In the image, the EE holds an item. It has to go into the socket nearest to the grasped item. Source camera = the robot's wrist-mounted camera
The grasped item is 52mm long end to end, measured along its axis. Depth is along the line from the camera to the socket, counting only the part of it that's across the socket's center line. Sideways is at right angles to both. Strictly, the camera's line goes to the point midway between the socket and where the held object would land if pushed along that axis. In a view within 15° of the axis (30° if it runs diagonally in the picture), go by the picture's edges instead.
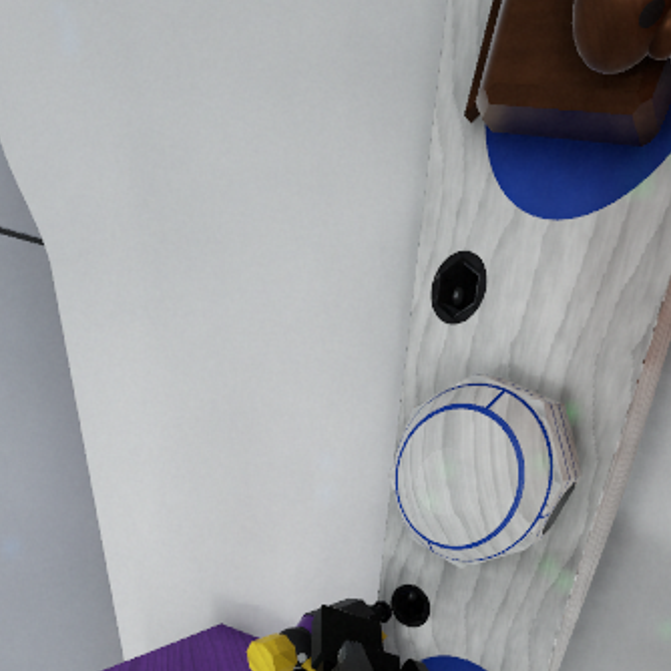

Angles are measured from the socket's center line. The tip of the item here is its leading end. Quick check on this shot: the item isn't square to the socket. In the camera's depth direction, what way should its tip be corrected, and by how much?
Away from the camera, 5°
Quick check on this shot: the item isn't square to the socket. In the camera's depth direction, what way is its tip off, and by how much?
Toward the camera, 5°
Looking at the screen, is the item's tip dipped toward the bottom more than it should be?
Yes
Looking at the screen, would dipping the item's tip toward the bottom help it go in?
No
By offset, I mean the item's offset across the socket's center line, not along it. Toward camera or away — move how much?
7.7 mm toward the camera.
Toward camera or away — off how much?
7.7 mm away from the camera.
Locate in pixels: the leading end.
(386, 610)
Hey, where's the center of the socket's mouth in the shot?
(410, 606)
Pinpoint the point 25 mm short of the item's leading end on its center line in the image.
(332, 631)
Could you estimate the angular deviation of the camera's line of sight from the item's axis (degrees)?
41
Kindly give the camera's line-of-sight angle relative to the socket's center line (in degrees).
33
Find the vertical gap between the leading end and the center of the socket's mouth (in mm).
1.3
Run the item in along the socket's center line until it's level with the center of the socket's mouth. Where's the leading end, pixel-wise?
(388, 608)
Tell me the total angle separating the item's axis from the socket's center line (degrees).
7
